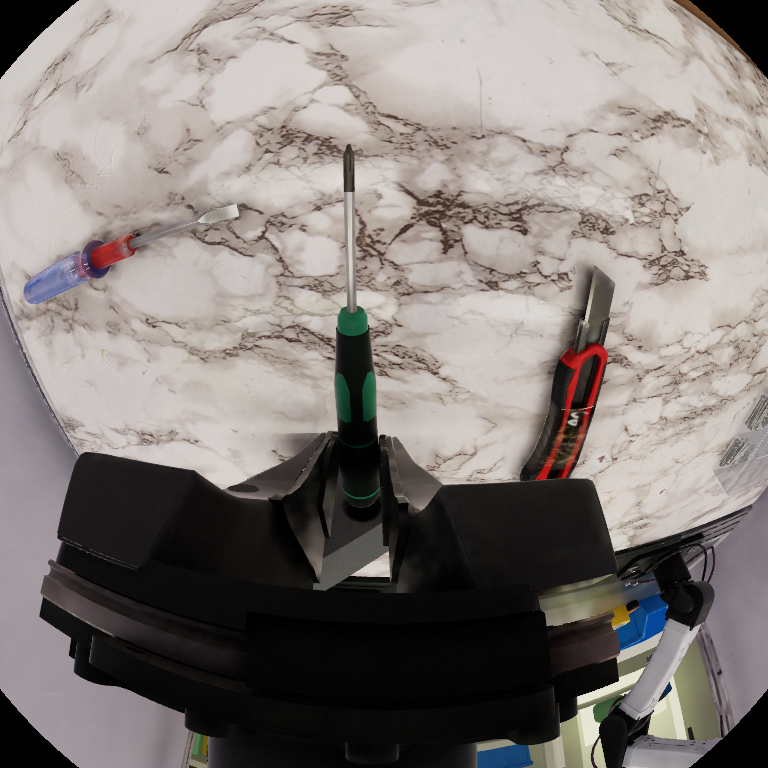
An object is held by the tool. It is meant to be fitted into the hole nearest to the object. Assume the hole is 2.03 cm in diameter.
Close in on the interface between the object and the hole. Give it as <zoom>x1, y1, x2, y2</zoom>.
<zoom>260, 390, 460, 590</zoom>
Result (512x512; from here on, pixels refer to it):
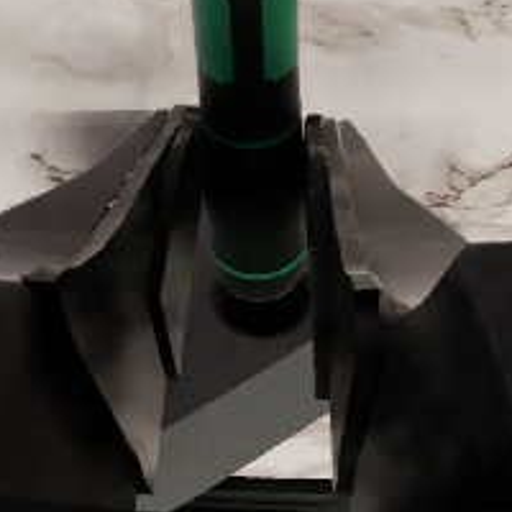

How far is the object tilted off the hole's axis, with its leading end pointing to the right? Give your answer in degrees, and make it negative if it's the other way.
-0.1

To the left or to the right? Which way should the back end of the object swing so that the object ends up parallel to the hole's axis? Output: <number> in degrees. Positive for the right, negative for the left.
-0.1

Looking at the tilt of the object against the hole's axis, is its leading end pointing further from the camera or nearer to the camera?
further

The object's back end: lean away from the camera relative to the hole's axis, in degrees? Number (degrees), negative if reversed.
-5.1

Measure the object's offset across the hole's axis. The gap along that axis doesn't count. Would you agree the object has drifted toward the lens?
Yes

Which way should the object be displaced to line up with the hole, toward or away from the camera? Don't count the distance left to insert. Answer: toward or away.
away
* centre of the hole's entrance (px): (263, 295)
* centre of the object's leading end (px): (259, 268)
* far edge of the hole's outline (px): (260, 258)
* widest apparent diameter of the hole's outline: 96 px
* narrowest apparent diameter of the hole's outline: 77 px
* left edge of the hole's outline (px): (215, 298)
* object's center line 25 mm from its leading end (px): (255, 195)
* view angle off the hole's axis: 34.9 degrees
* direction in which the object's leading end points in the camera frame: [-0.02, 0.77, 0.64]
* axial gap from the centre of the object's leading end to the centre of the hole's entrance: 12.1 mm
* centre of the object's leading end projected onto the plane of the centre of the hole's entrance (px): (262, 302)
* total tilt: 5.1 degrees
